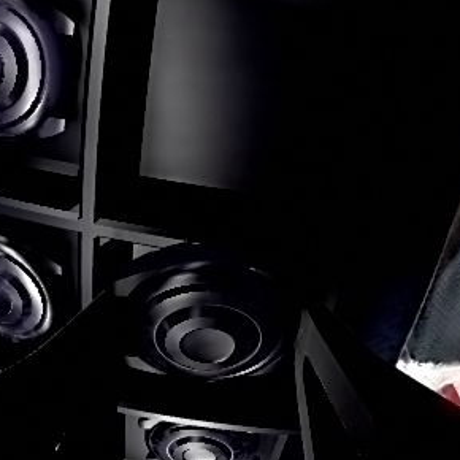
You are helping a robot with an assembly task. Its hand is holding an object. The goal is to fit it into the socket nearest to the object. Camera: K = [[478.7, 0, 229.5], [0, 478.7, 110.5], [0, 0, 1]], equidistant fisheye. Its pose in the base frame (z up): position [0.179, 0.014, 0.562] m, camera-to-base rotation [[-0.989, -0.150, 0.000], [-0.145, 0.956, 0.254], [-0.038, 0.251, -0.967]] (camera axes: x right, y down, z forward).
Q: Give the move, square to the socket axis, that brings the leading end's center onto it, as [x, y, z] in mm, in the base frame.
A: [-5.4, 21.0, 0.0]

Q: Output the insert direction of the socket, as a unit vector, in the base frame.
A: [0.00, 0.00, -1.00]

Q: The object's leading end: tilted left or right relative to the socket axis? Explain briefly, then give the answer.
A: Leading end at (208, 303)
10 mm back along its center line: (208, 336)
If it were straight, that would be at (205, 332)
The difference has a component of 3.5 px right
At about 4.78 px/mm, that's 3.5 / 4.78 = 0.7 mm
Its tail end leans asin(0.7 / 10) = 4° that way, so its leading end points left
=> left

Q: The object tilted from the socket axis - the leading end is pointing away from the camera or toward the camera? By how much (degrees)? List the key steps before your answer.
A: If it were straight, the object would be seen about 38° from end-on
It's seen about 46° from end-on
Its tail end leans 46 - 38 = 8° away from the camera, so its leading end points toward the camera
=> 8° toward

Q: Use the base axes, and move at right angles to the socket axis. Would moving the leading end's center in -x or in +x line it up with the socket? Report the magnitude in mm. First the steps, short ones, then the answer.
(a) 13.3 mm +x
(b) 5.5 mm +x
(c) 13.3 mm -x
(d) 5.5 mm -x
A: Move right ≈ 4.2 mm, along [-1.00, -0.06, 0.00]
Move away from the camera ≈ 21.3 mm, along [-0.06, 1.00, 0.00]
x: 4.2 × -1.0 + 21.3 × -0.06 = -5.5 mm
=> d

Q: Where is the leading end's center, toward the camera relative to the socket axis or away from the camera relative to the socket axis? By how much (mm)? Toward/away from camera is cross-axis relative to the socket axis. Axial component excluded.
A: 21.3 mm toward

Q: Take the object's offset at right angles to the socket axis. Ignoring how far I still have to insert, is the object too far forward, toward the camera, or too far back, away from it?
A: It's too far forward.
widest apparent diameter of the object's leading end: 175 px
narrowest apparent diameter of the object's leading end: 121 px
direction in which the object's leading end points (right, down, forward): [-0.02, -0.39, 0.92]
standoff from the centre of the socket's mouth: 6.1 mm
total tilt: 9°
